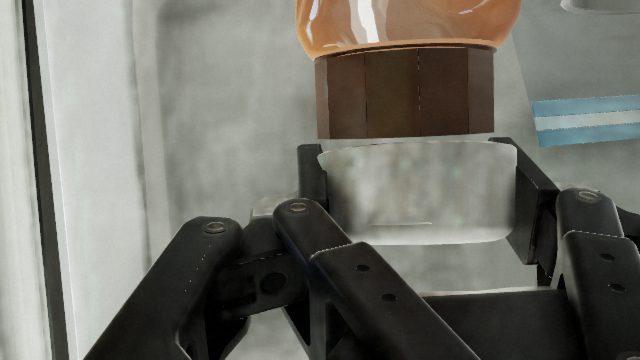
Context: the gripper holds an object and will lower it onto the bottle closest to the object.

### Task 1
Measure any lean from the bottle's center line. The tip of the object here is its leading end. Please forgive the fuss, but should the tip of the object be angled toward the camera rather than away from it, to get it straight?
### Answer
Yes
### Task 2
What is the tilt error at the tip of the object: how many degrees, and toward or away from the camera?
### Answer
10° away from the camera
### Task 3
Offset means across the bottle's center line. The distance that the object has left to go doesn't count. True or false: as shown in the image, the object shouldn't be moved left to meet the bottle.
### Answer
False
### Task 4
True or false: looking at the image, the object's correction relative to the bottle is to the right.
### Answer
False
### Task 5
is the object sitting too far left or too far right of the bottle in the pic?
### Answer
too far right
